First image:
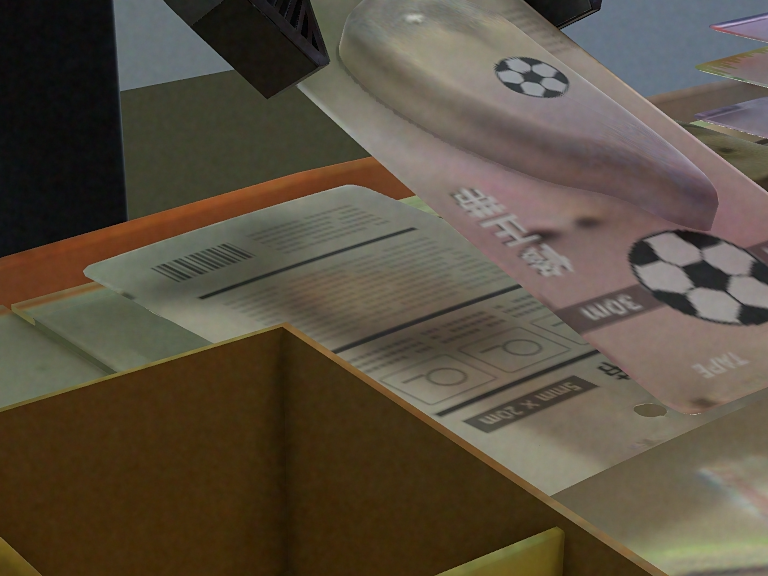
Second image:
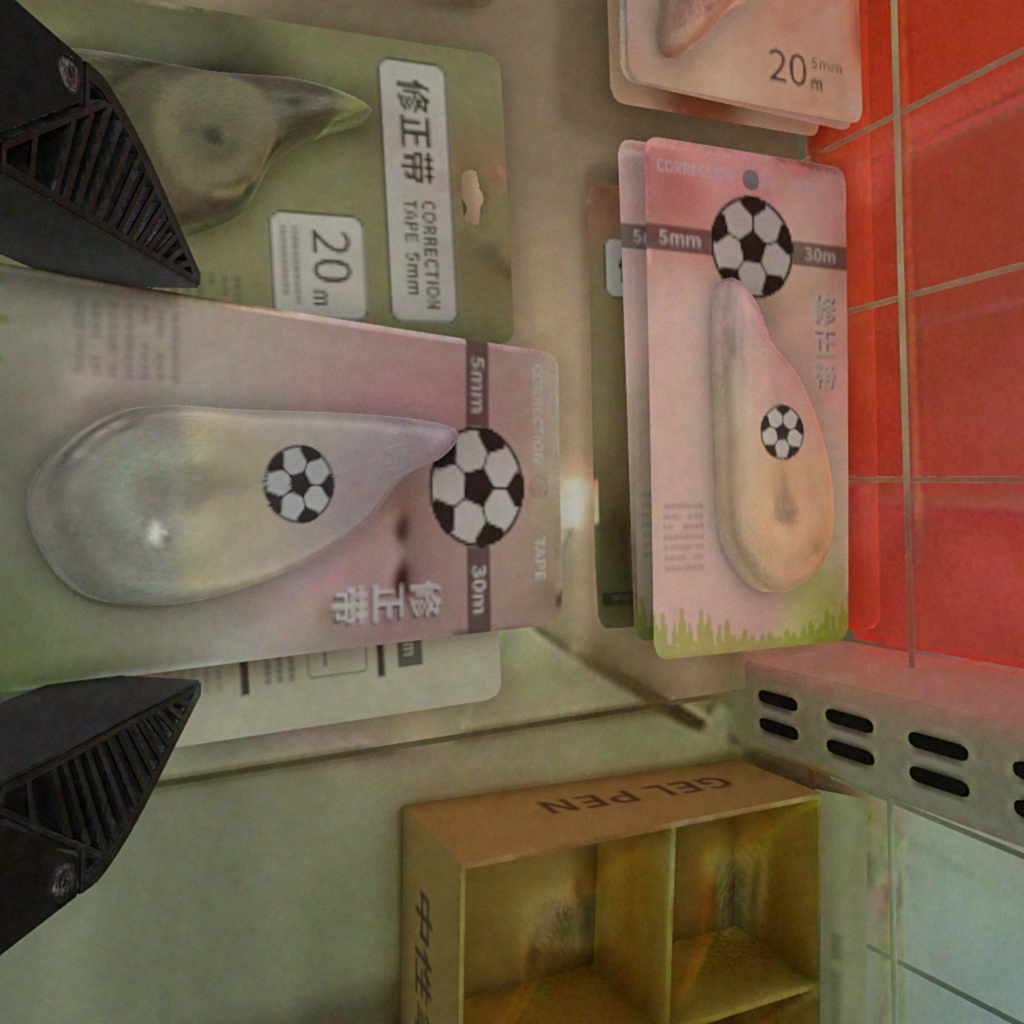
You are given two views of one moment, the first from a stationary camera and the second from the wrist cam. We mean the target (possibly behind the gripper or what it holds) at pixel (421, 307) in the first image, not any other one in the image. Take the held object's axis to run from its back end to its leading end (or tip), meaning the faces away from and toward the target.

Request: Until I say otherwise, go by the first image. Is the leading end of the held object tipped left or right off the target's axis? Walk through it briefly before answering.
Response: Leading end at [548, 154]
10 mm back along its center line: [559, 117]
If it were straight, that would be at [550, 111]
The difference has a component of 8.9 px right
At about 4.53 px/mm, that's 8.9 / 4.53 = 2.0 mm
Its back end leans asin(2.0 / 10) = 12° that way, so its leading end points left
=> Left
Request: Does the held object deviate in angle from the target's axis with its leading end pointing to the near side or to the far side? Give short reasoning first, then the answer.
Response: If it were straight, the held object would be seen about 73° from end-on
It's seen about 59° from end-on
Its back end leans 73 - 59 = 14° to the near side, so its leading end points to the far side
=> Far side
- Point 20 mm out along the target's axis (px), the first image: [422, 228]
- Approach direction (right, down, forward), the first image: [0.00, 0.92, 0.38]
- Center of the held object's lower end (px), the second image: [312, 484]
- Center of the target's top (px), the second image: [218, 569]
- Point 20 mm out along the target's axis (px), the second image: [226, 574]
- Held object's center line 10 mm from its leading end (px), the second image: [334, 484]
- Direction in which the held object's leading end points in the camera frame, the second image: [-0.67, -0.02, 0.74]
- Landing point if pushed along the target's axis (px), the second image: [285, 487]
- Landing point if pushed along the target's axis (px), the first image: [541, 309]
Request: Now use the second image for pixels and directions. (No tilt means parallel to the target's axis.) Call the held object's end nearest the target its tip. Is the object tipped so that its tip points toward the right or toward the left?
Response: Its tip points toward the left.
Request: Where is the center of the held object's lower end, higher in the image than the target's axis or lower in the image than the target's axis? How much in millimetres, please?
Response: Higher, 22.0 mm
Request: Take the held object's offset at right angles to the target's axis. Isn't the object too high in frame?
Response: Yes
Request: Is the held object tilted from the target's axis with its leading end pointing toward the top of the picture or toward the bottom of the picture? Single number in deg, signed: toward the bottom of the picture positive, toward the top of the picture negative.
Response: -1
